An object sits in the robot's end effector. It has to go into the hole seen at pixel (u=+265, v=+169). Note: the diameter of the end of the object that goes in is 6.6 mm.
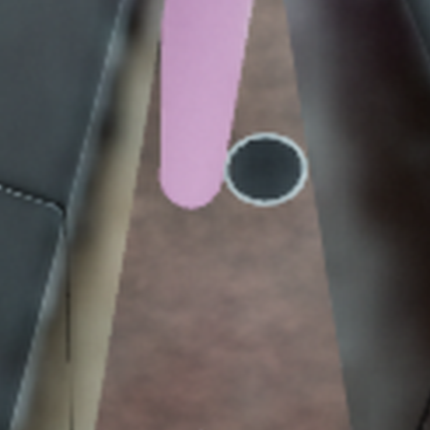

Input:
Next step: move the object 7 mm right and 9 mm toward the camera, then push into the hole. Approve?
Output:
No. That move goes the wrong way. Tilt the object's tail end 6 degrees left and 2 degrees away from the camera, pivoting on its leading end. Move the object 7 mm right and 9 mm away from the camera. Then push it straight in.
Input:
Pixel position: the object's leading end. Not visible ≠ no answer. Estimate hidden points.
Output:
(190, 183)
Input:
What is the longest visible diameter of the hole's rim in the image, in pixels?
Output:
75 px
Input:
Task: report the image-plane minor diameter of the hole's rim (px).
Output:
63 px
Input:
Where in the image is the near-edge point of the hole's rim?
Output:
(268, 201)
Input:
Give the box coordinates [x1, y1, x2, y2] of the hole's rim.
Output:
[228, 137, 302, 201]
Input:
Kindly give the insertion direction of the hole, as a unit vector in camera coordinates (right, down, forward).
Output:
[0.04, 0.52, 0.85]
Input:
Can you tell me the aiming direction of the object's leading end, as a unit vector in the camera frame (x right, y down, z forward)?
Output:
[-0.06, 0.49, 0.87]
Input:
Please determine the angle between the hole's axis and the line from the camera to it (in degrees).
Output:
31 degrees
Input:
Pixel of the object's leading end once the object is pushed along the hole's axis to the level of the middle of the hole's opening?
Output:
(198, 254)
